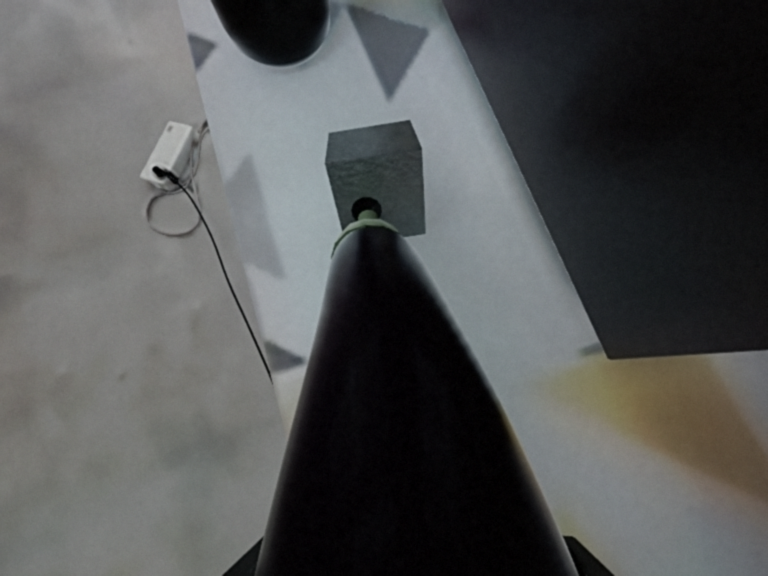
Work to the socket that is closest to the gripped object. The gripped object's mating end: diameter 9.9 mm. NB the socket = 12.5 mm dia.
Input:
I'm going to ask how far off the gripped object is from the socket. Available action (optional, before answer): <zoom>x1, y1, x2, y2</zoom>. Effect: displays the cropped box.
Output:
<zoom>310, 160, 430, 280</zoom>
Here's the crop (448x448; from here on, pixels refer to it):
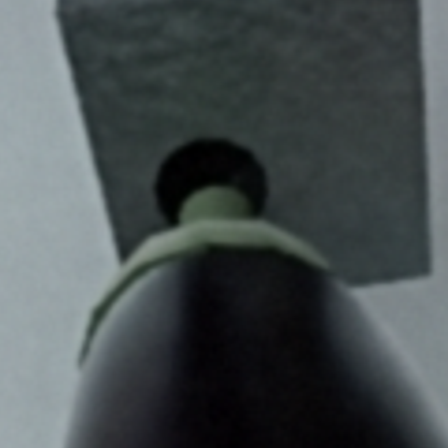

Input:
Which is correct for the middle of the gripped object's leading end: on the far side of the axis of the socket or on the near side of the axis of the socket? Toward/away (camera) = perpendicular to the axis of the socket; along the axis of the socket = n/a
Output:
Far side

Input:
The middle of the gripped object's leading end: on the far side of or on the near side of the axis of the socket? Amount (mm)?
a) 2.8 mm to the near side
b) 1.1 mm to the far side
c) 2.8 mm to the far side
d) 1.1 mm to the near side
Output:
c

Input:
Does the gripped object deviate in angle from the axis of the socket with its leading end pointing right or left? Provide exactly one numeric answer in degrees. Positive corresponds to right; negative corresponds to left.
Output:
0.6
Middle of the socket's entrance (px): (211, 190)
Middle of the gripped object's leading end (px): (217, 219)
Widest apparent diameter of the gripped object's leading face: 76 px
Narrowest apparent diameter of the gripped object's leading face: 64 px
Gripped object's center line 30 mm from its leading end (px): (227, 400)
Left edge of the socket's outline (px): (154, 193)
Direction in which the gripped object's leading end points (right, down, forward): [-0.06, -0.70, 0.71]
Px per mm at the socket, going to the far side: 8.2
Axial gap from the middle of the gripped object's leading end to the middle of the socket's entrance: 1.5 mm
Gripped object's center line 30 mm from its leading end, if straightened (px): (231, 394)
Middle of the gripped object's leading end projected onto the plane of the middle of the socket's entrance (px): (217, 212)
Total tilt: 1.4°
